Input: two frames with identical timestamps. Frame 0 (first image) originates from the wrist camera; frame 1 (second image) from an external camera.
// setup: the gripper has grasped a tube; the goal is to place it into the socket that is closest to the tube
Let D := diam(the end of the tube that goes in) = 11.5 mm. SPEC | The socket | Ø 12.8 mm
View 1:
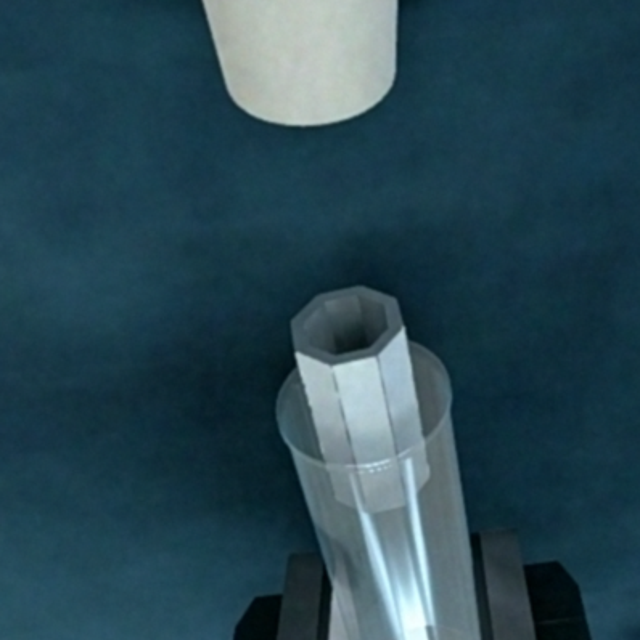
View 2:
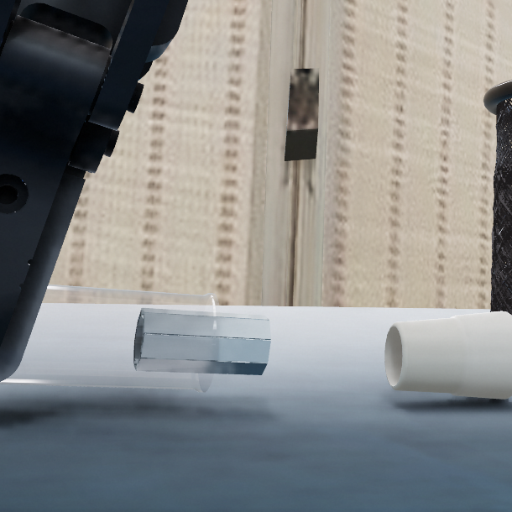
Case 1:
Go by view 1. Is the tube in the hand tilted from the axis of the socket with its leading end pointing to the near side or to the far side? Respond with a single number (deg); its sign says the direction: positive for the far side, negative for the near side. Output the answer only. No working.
4
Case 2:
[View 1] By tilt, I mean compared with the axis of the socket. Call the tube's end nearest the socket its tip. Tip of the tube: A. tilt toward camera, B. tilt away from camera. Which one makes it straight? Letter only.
A
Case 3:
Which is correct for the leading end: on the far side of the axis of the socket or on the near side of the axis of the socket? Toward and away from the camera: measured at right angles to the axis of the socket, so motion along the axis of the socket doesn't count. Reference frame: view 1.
near side
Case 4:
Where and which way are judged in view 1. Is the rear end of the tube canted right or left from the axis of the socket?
right
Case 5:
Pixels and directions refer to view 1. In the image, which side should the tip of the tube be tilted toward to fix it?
Right
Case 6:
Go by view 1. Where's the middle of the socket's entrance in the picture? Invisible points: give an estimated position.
[312, 80]
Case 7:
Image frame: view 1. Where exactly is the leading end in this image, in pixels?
[346, 324]
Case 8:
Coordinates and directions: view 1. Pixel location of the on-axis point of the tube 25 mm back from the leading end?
[380, 475]
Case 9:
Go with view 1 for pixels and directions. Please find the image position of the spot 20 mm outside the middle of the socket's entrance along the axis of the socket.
[332, 249]
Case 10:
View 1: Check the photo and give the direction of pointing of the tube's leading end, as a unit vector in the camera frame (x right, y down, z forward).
[-0.09, -0.75, -0.65]
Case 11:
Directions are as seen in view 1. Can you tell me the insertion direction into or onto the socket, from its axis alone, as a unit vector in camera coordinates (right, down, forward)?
[0.00, -0.72, -0.69]
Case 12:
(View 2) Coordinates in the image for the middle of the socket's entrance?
[393, 356]
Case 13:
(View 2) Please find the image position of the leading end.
[262, 345]
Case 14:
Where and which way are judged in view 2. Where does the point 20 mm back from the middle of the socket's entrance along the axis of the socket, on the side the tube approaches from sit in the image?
[301, 356]
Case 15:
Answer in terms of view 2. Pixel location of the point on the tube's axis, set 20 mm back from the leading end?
[162, 340]
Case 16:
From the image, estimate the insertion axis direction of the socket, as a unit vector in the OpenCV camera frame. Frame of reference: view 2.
[0.93, 0.06, 0.37]
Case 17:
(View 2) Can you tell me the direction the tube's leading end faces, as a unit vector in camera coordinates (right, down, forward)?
[0.89, 0.13, 0.44]
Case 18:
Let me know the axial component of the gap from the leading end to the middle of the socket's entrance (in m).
0.028
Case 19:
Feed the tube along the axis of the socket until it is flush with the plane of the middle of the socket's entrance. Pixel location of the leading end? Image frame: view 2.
[394, 344]
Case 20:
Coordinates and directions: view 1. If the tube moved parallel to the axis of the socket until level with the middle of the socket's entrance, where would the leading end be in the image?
[319, 96]
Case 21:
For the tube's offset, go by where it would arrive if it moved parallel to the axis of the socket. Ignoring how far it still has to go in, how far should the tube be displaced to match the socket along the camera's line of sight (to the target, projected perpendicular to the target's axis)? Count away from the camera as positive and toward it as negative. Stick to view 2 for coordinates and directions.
+1 mm
